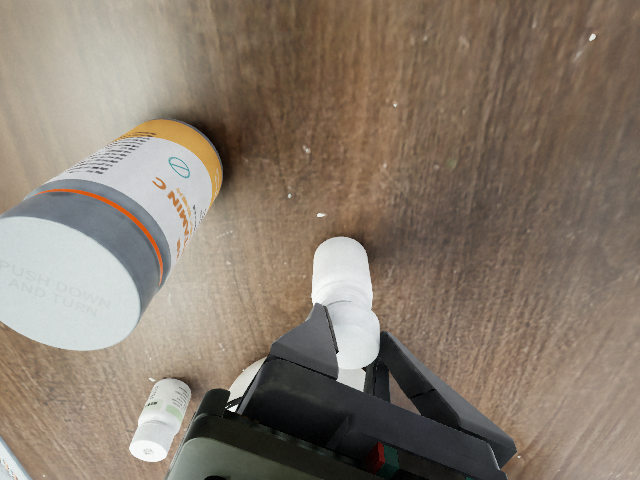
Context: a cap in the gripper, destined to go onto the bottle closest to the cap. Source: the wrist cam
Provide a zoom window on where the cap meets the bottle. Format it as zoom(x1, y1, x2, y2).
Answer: zoom(290, 260, 410, 380)
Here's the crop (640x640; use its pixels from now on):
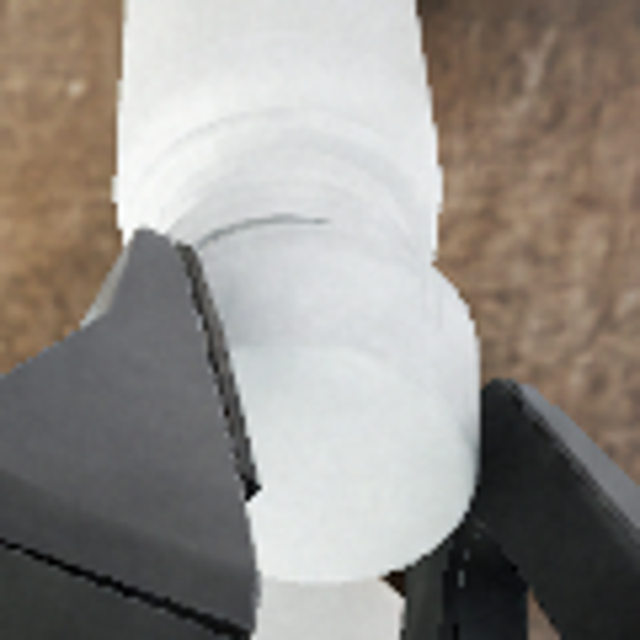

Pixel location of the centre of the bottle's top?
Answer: (283, 320)

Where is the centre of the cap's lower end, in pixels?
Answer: (313, 346)

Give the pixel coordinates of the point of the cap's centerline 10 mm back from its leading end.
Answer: (306, 427)

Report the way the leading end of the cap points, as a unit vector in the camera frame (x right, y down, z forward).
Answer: [0.12, -0.52, 0.85]

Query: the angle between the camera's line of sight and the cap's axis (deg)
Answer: 44

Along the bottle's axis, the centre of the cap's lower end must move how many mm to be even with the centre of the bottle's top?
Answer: 4 mm

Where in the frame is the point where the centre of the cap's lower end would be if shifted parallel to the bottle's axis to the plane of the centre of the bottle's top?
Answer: (311, 318)

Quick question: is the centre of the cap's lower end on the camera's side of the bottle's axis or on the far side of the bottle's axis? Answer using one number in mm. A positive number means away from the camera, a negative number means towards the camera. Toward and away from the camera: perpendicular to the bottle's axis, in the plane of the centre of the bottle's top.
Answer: 0

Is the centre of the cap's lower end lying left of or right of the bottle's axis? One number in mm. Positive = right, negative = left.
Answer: 3
